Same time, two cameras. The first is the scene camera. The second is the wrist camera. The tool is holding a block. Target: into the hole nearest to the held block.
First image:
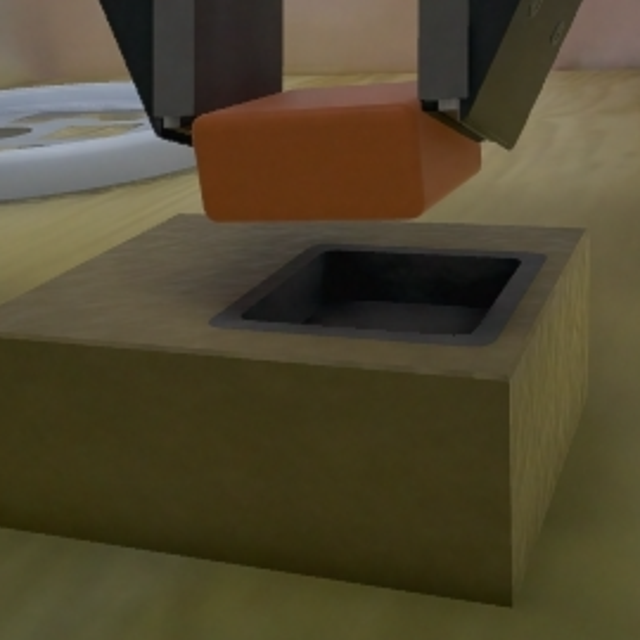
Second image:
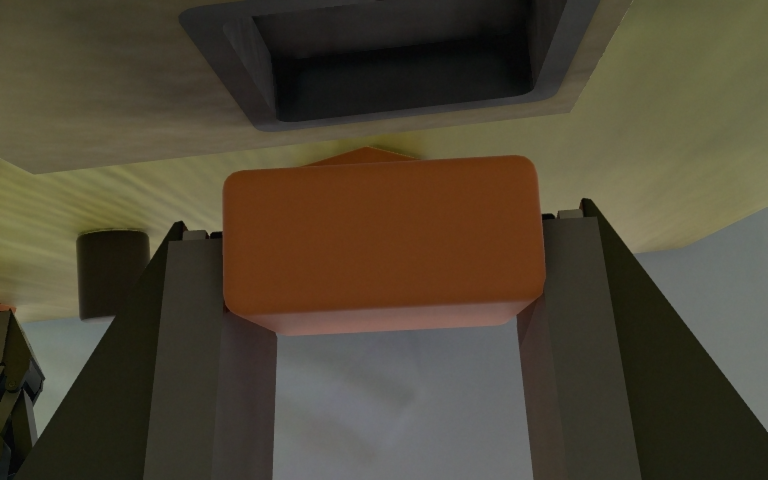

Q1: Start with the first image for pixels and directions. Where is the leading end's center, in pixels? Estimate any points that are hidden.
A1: (351, 199)
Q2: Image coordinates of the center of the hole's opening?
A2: (388, 287)
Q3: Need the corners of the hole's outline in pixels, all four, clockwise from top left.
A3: (234, 319), (325, 249), (524, 258), (471, 336)
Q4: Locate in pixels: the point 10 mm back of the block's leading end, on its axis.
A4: (343, 128)
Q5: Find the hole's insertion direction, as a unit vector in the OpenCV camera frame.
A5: [0.05, 0.94, 0.34]
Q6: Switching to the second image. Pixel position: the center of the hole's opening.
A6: (400, 63)
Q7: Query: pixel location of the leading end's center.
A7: (383, 194)
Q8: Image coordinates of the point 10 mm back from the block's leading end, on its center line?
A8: (387, 281)
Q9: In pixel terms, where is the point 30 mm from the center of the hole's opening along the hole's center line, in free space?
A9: (430, 329)
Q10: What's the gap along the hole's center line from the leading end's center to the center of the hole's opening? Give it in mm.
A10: 14.0 mm
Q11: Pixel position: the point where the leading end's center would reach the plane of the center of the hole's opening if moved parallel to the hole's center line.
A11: (371, 77)
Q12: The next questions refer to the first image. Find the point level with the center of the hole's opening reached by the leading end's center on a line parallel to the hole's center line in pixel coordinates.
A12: (357, 293)
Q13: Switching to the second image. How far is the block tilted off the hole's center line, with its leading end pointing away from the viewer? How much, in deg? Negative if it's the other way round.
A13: 2
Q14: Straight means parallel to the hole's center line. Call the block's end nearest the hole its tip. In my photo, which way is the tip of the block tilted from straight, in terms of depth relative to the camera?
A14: Away from the camera
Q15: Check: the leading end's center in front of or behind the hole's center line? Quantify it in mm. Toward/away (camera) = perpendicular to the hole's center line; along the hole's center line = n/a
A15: 3.4 mm behind
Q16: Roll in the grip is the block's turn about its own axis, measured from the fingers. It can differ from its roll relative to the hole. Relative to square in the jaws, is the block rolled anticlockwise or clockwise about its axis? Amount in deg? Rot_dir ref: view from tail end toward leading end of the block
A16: 1° clockwise
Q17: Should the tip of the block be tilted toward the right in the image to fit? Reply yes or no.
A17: no
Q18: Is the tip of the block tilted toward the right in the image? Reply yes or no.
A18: yes
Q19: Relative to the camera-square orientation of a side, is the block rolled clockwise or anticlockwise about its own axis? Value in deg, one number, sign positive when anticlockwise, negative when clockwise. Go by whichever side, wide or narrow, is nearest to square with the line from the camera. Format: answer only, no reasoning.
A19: 2
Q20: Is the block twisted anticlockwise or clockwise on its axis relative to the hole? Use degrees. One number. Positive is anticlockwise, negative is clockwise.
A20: -1
